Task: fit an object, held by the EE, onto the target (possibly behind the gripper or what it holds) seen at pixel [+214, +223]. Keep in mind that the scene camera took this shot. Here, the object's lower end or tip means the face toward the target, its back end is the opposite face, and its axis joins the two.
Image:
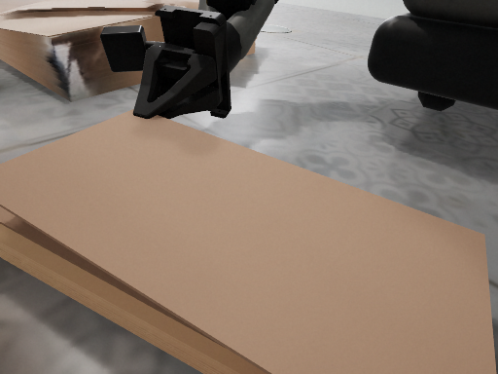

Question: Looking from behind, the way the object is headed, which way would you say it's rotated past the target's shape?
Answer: Clockwise.

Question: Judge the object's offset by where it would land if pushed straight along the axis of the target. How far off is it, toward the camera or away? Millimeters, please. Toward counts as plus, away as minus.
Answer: +16 mm

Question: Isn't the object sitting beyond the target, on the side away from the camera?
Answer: No

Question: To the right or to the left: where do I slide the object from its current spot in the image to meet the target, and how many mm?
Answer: To the left, 7 mm
